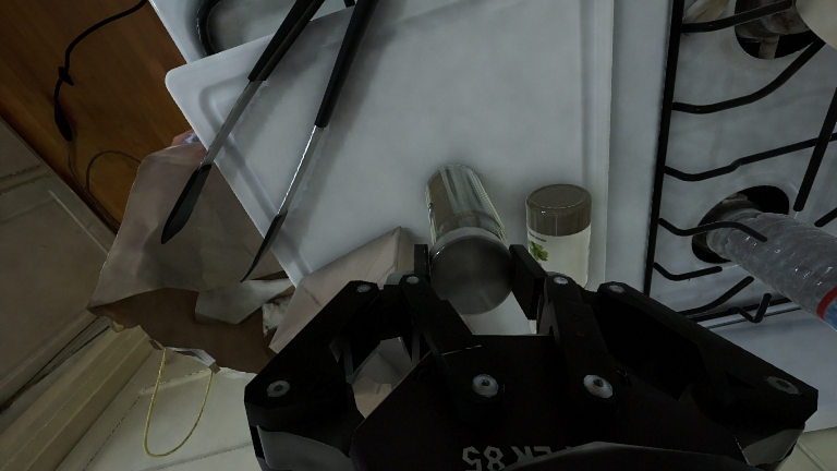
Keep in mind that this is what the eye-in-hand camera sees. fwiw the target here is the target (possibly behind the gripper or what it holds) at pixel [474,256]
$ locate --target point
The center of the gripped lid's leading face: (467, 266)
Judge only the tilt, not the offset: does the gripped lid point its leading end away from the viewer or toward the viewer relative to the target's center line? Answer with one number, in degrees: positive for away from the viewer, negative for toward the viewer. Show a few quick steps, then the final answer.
Leading end at (467, 266)
10 mm back along its center line: (470, 275)
If it were straight, that would be at (470, 278)
The difference has a component of 3.5 px toward the viewer
At about 1.53 px/mm, that's 3.5 / 1.53 = 2.3 mm
Its rear end leans asin(2.3 / 10) = 13° that way, so its leading end points away from the viewer
Final answer: 13
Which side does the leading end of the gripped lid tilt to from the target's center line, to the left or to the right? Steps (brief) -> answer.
Leading end at (467, 266)
10 mm back along its center line: (470, 275)
If it were straight, that would be at (470, 278)
The difference has a component of 1.1 px to the right
At about 2.0 px/mm, that's 1.1 / 2.0 = 0.6 mm
Its rear end leans asin(0.6 / 10) = 3° that way, so its leading end points to the left
Final answer: Left
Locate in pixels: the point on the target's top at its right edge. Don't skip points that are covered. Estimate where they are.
(509, 246)
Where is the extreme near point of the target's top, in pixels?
(465, 227)
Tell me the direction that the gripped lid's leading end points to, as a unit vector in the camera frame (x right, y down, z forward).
[-0.02, -0.31, 0.95]
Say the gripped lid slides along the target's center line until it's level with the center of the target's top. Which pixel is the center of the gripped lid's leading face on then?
(465, 258)
